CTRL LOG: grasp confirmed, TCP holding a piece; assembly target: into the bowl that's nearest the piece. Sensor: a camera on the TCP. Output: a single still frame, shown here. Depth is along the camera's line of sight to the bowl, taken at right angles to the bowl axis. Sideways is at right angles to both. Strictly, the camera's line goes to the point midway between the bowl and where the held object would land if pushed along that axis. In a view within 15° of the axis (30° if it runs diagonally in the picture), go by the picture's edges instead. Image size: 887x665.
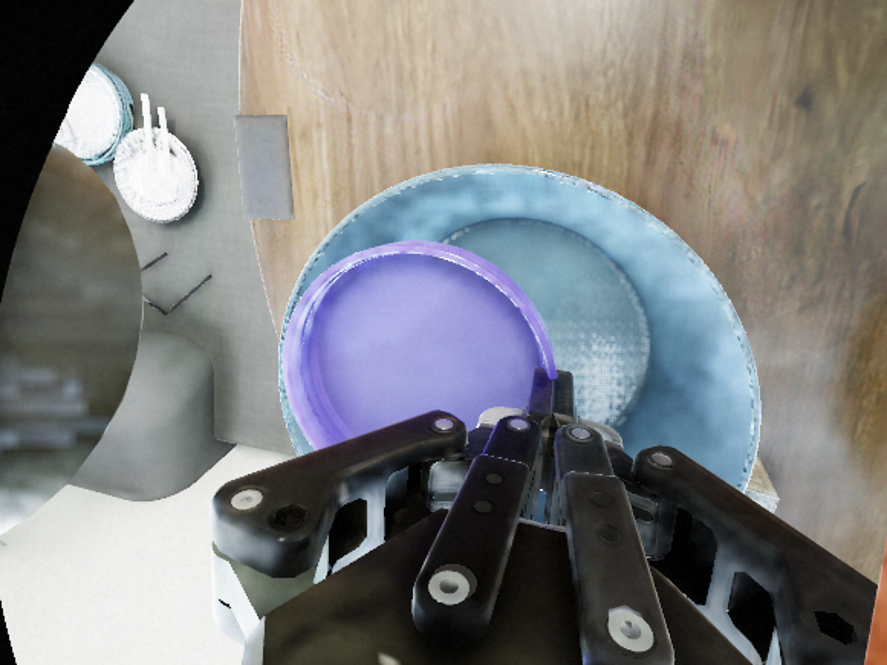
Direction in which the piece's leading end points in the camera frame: [0.21, -0.21, 0.96]
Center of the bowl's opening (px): (496, 410)
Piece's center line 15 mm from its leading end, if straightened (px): (413, 384)
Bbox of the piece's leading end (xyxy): [308, 239, 556, 479]
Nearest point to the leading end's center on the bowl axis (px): (494, 414)
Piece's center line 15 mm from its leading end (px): (413, 384)
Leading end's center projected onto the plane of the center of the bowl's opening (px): (428, 361)
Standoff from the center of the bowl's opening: 3.3 mm
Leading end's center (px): (426, 365)
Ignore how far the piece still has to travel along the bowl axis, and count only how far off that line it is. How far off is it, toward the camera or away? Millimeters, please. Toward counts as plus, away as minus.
+4.9 mm
